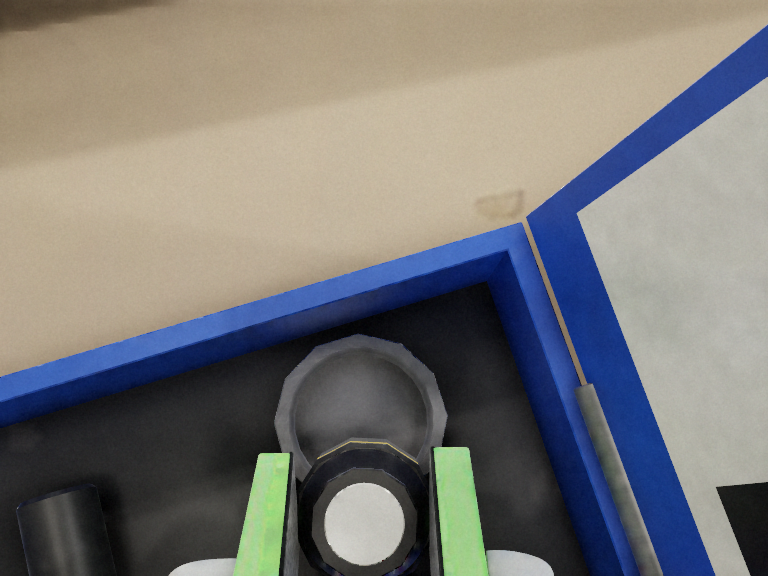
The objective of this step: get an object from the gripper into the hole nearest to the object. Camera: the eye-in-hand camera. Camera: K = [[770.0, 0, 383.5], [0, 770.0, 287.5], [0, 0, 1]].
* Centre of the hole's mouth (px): (361, 419)
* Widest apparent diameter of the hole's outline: 142 px
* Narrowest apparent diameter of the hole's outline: 138 px
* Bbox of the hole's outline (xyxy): [291, 350, 430, 491]
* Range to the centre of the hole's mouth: 17.7 cm
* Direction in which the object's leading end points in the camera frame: [-0.01, 0.12, 0.99]
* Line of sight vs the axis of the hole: 3.1°
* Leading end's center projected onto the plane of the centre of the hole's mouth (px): (365, 502)
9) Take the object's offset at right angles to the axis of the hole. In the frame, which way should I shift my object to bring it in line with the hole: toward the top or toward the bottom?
top
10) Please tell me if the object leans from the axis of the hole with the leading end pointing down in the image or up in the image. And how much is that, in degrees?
Up, 5.9°
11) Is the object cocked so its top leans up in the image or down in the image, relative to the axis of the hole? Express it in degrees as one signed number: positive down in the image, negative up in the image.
5.9
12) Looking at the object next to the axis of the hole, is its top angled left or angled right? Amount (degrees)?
Left, 0.7°
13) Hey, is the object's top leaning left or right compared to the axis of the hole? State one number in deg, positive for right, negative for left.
-0.7
